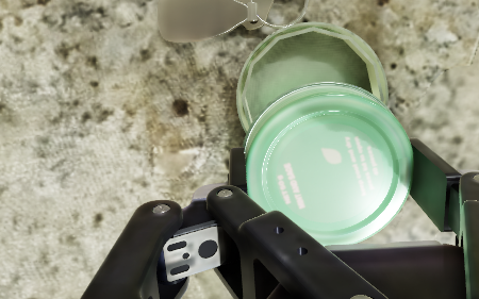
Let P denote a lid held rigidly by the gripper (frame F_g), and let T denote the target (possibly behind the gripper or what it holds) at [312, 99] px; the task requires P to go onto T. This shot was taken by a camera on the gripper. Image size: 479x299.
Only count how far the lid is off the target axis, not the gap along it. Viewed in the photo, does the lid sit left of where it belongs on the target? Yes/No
No
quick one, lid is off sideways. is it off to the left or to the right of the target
to the right
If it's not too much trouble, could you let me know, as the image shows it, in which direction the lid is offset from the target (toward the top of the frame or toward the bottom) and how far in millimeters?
Toward the bottom of the frame, 27.1 mm
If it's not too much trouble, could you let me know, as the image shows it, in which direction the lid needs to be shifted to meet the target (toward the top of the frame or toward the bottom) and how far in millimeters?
Toward the top of the frame, 27.1 mm
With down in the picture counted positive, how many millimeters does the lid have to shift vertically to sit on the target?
-27.1 mm
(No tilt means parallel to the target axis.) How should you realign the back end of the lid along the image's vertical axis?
Tilt it up
